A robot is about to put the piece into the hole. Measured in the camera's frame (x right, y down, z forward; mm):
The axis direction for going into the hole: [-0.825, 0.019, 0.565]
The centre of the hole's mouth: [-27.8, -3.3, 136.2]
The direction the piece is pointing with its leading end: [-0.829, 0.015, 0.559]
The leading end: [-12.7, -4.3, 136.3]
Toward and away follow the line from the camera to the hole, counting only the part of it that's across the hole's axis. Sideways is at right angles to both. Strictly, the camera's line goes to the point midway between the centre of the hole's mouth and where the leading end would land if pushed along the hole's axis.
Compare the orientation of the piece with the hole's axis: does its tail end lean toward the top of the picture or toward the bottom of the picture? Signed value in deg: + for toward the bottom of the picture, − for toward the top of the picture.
0.2

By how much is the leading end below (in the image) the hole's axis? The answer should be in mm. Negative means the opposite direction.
-0.2

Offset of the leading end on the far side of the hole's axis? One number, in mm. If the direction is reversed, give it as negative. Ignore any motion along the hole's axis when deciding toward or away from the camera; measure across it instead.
8.6

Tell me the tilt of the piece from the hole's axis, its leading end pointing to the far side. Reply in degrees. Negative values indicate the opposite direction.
-0.4
